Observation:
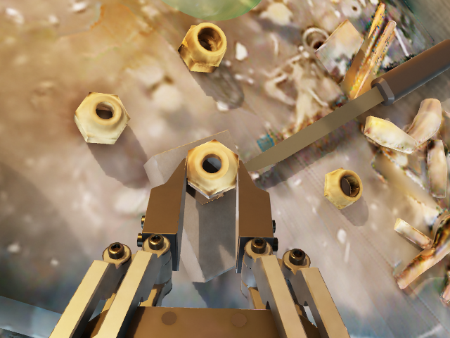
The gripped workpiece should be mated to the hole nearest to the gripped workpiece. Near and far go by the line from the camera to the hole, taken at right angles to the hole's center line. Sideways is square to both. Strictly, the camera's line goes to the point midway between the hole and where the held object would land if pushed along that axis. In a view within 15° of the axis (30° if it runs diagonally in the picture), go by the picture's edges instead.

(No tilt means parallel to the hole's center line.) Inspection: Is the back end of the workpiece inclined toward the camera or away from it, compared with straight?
The back end is inclined 18.4° toward the camera.

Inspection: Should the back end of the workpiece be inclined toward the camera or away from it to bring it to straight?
The back end should be inclined 18.4° away from the camera.

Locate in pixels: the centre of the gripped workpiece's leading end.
(211, 171)

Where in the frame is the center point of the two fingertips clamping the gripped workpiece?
(211, 160)

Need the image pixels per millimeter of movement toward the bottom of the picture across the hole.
1.9

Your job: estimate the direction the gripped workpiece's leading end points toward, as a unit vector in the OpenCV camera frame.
[-0.03, 0.21, 0.98]

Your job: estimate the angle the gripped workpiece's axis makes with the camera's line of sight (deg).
11.7 degrees

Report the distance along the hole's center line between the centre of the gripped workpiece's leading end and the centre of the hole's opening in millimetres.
11.1 mm

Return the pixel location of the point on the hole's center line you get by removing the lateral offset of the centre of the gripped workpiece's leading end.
(212, 172)

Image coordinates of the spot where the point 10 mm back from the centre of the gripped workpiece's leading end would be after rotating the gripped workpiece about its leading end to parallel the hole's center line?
(219, 167)

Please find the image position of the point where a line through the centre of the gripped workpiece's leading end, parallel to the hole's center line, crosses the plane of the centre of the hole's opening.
(204, 176)
